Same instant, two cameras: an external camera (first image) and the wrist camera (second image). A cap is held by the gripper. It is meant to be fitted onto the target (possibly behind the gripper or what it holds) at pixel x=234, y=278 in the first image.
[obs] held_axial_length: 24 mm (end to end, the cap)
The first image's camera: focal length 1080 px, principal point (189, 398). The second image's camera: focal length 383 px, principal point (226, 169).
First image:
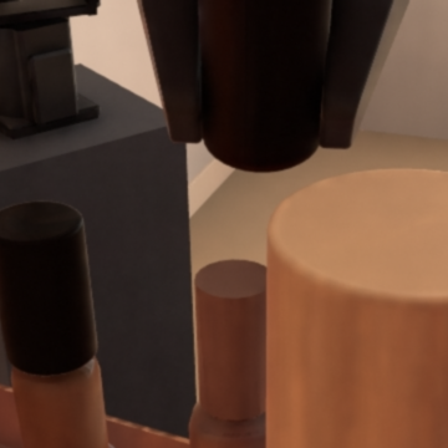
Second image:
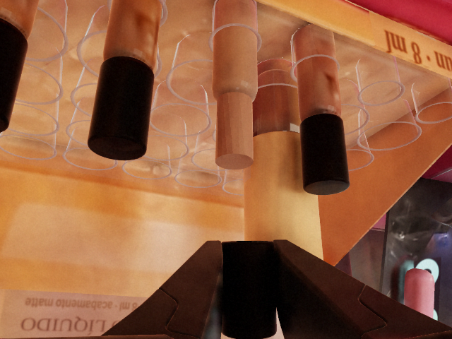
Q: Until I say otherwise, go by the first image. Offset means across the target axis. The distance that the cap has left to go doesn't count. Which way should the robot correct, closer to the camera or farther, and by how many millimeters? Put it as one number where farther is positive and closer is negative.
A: +4.2 mm
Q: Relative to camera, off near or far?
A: Near
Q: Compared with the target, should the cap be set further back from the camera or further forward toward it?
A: Further back
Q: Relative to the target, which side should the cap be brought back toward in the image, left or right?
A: Left
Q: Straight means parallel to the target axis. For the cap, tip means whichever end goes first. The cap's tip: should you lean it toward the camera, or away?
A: toward
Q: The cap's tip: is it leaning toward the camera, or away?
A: away
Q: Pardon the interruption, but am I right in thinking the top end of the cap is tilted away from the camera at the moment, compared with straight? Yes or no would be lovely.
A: No
